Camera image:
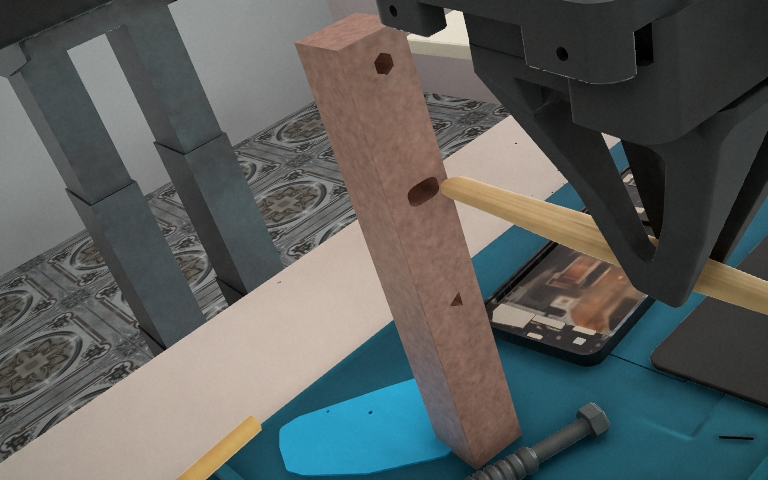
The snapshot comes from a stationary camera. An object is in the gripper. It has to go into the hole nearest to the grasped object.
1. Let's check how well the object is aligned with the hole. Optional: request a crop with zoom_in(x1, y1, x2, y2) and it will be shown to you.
zoom_in(390, 90, 530, 230)
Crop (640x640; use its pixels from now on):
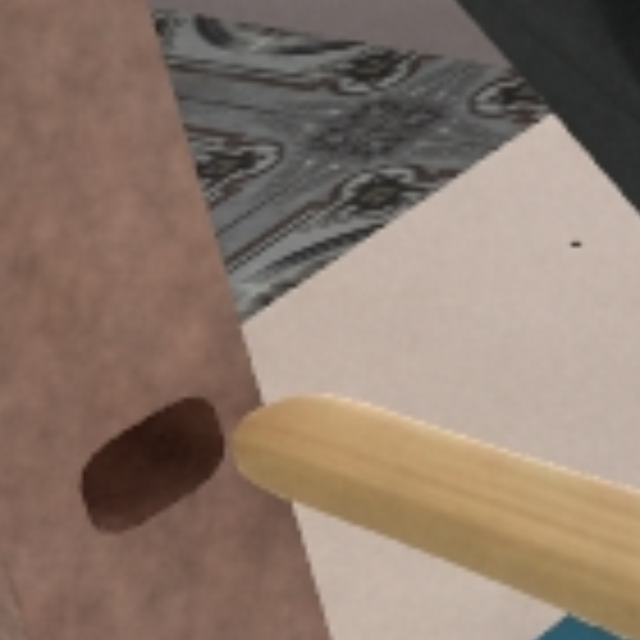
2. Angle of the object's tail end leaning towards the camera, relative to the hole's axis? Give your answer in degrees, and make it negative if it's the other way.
-1
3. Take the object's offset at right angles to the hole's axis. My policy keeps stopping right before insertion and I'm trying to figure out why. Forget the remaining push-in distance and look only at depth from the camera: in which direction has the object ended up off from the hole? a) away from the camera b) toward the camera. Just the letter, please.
a
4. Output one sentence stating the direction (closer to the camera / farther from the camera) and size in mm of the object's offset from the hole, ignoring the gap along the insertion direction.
The object is 2.6 mm farther from the camera.
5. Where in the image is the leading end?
[255, 425]
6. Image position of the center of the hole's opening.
[153, 465]
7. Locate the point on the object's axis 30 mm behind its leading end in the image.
[520, 520]
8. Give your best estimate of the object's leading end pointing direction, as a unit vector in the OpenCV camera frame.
[-0.56, -0.27, 0.78]
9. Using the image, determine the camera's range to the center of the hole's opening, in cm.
29.6 cm
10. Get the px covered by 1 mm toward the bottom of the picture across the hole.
13.1
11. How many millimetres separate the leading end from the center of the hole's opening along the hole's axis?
6.7 mm
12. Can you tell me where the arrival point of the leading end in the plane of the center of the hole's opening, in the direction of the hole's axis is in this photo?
[203, 406]
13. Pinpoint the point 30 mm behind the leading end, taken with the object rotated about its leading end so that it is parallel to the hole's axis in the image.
[515, 520]
